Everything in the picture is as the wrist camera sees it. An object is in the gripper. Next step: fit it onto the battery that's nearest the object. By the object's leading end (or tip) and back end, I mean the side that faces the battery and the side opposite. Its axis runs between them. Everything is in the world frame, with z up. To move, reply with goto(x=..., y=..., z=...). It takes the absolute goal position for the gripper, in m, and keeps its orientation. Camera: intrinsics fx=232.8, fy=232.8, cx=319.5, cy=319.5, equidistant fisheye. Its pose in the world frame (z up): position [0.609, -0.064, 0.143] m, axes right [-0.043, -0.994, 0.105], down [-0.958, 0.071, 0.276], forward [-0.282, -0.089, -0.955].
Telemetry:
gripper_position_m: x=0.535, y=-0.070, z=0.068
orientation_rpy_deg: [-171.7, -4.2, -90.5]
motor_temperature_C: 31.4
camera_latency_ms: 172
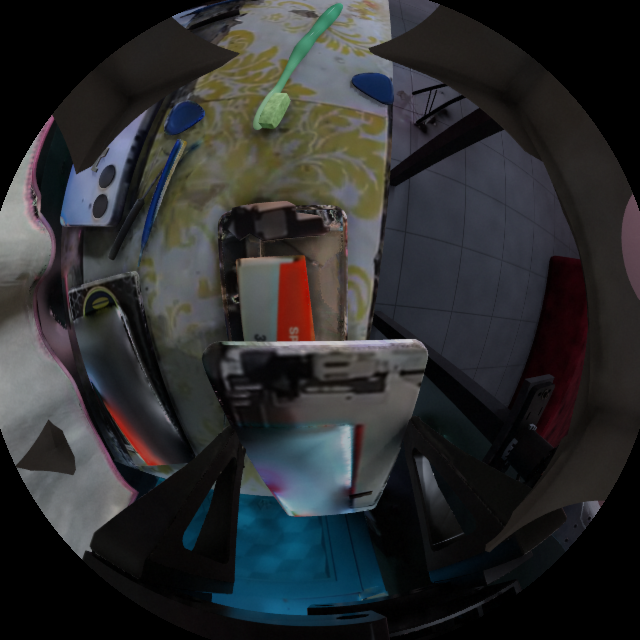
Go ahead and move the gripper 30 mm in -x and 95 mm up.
goto(x=0.505, y=-0.070, z=0.163)
